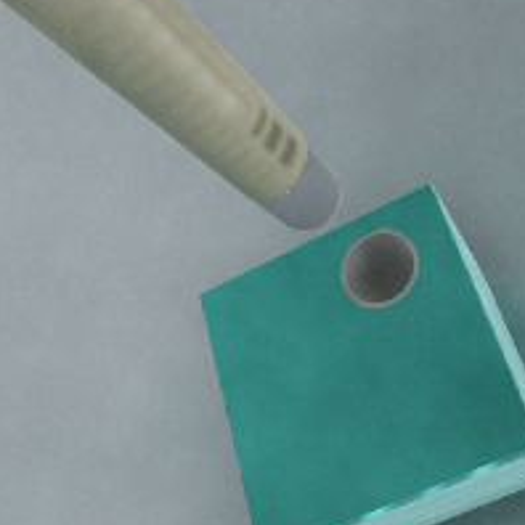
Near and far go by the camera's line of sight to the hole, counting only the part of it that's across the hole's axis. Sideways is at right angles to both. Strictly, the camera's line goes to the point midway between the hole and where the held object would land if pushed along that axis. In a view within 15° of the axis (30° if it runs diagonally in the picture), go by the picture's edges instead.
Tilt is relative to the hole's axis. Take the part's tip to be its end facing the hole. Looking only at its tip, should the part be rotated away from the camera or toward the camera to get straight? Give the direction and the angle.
Away from the camera, 5°
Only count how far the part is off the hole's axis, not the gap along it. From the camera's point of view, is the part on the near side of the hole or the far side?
The far side.
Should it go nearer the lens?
Yes
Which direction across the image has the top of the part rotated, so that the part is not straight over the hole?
Left
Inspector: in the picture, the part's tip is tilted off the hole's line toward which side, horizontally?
Right
